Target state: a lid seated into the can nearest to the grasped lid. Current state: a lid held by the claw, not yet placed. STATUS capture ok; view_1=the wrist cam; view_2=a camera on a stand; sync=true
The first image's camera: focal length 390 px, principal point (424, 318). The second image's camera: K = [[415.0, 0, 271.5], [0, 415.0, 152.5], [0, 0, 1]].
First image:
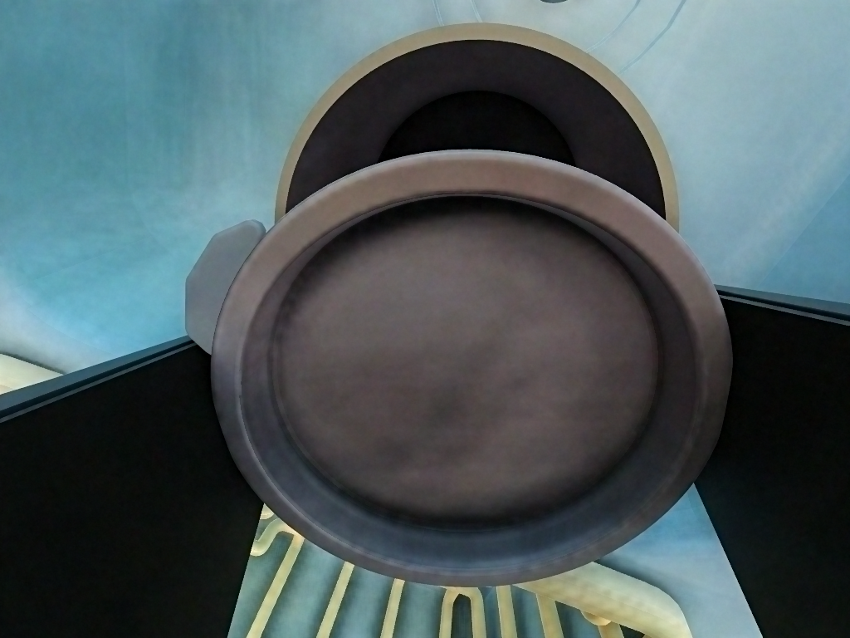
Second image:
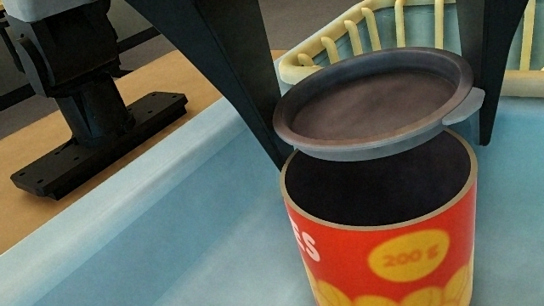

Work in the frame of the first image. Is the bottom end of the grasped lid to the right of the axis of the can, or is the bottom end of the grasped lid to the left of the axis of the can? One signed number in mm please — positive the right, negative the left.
1.9

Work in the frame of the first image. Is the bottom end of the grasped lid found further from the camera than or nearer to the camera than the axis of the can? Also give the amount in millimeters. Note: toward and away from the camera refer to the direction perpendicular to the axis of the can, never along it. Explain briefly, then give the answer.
The first image: leading end at (459, 389), can at (462, 263)
The second image: leading end at (370, 111), can at (372, 164)
Let g be the gap along the axis, d the offset away from the first image's camera, and s the offset to the right in the first image
s ≈ 1.9 mm
In the first image it looks 18.6 mm out along the axis: 0.3 g + 0.95 d - 0.05 s = 18.6
In the second image it looks 18.4 mm out along the axis: 0.82 g + 0.55 d + 0.13 s = 18.4
Solving: g = 11.3 mm, d = 16.1 mm
Answer: further, 16.1 mm

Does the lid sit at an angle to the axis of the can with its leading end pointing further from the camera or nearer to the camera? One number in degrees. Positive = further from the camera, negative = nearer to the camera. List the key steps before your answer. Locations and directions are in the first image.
If it were straight, the lid would be seen about 36° from end-on
It's seen about 33° from end-on
Its back end leans 36 - 33 = 3° nearer to the camera, so its leading end points further from the camera
Answer: 3

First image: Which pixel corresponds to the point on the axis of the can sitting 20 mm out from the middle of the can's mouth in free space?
(453, 316)

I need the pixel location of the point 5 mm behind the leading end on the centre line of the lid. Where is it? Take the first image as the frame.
(460, 409)

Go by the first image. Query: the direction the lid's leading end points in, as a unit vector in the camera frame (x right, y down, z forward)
[0.05, -0.39, 0.92]

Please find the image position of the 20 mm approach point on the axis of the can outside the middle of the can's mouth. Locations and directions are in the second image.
(365, 110)

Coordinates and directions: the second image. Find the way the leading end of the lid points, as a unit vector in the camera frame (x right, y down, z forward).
[0.32, 0.80, 0.50]

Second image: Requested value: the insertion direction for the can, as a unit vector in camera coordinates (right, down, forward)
[0.23, 0.83, 0.50]

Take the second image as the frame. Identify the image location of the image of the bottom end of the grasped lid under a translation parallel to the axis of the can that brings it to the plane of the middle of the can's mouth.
(373, 139)

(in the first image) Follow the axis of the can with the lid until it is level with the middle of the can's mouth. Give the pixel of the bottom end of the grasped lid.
(462, 351)
